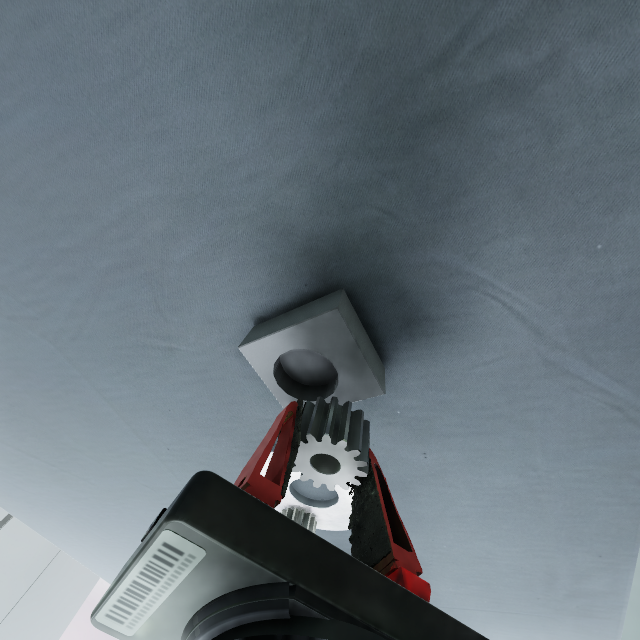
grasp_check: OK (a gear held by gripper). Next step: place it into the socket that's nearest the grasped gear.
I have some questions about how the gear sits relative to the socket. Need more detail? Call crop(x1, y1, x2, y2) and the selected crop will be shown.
crop(230, 270, 470, 510)
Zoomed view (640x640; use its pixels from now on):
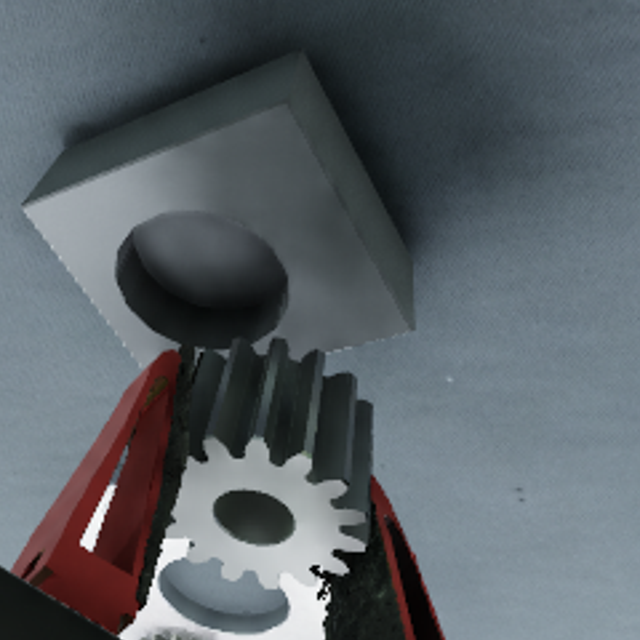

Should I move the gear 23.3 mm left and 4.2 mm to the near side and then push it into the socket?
Yes. It's already straight, so go ahead.

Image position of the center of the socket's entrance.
(200,284)

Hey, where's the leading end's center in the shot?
(274,410)

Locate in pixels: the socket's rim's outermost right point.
(287,307)

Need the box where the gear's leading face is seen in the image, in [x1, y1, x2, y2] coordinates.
[179, 335, 373, 478]

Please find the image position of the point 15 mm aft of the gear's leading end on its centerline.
(262,470)

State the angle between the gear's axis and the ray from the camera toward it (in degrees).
48 degrees

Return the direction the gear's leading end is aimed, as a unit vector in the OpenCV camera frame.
[0.19, -0.46, 0.87]

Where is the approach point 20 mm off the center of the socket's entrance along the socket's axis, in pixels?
(180,343)

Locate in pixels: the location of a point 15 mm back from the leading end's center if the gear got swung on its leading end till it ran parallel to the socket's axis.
(264,472)

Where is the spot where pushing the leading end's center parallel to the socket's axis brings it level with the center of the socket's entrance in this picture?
(289,321)
